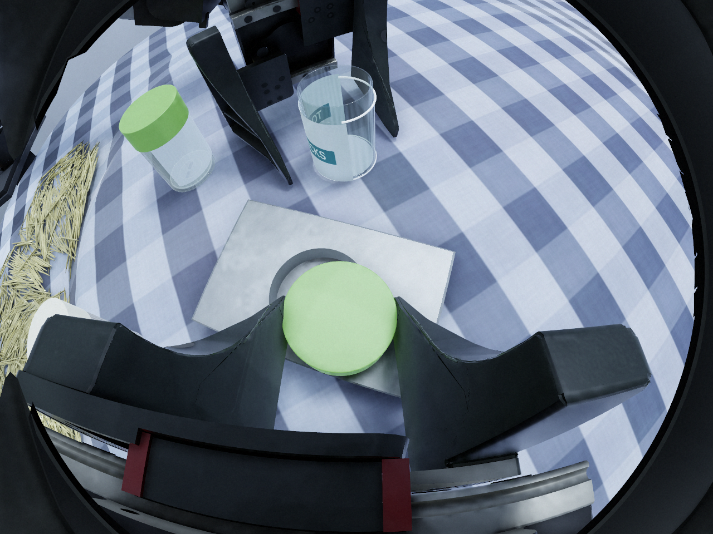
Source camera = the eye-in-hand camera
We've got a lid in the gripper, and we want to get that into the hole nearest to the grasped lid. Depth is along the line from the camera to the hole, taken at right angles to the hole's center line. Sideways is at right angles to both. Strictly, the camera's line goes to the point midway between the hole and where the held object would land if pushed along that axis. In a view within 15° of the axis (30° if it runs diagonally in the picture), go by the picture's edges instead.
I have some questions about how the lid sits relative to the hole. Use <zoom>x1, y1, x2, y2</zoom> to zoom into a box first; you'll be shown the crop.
<zoom>230, 190, 550, 510</zoom>
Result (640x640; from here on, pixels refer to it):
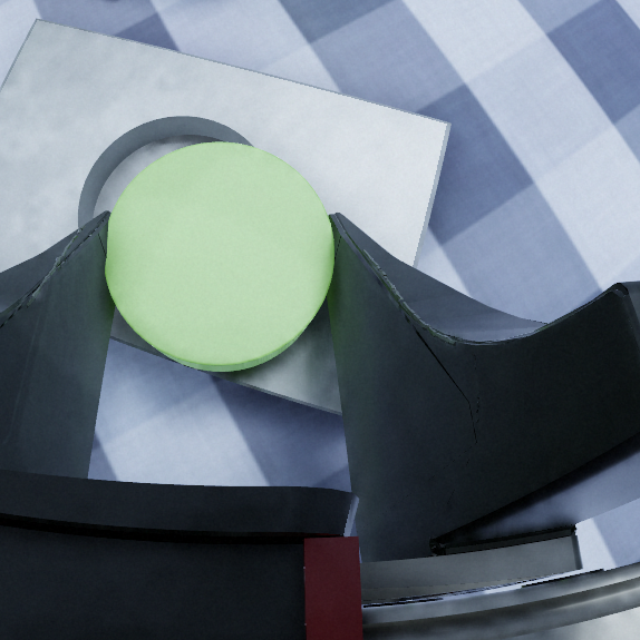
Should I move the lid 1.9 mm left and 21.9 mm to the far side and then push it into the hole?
No. Tilt the lid's upper end 5° left, pivoting on its leading end. Then make that move, and guide it straight in.
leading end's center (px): [221, 270]
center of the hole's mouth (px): [175, 208]
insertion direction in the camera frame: [0.07, 0.37, 0.93]
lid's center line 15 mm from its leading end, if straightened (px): [213, 256]
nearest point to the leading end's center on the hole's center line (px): [171, 202]
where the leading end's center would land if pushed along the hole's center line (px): [223, 274]
